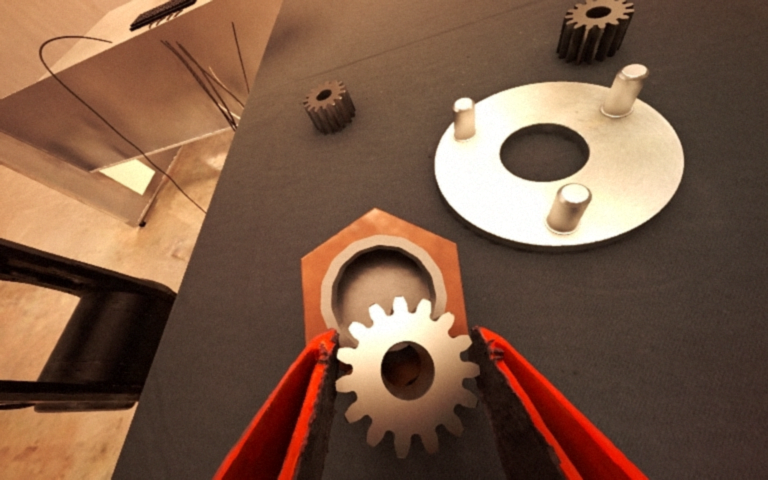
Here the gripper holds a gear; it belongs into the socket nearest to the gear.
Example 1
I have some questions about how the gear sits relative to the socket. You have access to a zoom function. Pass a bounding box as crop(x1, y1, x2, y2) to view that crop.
crop(220, 110, 590, 480)
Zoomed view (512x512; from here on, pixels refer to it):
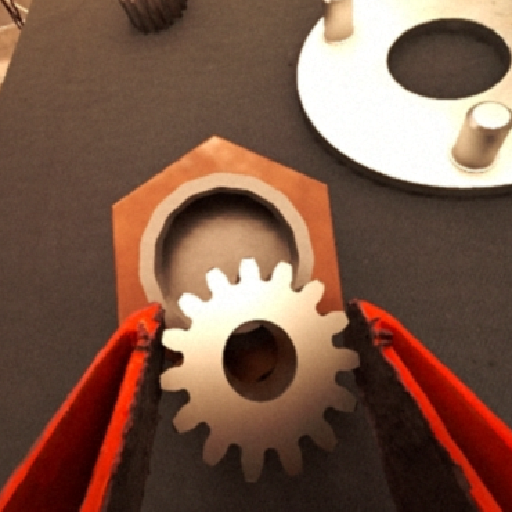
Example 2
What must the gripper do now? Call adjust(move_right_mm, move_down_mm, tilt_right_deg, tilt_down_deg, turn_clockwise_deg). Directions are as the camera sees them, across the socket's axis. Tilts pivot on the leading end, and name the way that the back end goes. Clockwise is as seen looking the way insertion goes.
adjust(-6.5, -24.1, 0, 13, 0)
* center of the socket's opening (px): (226, 259)
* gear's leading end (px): (250, 351)
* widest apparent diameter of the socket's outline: 148 px
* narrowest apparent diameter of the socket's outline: 144 px
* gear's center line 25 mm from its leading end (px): (259, 359)
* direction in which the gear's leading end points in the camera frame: [-0.02, 0.35, 0.94]
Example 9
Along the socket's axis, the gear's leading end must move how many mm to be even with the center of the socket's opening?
Hard to tell from nearly end-on: roughly 3 to 16 mm. A side view would settle it.
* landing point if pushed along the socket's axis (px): (248, 344)
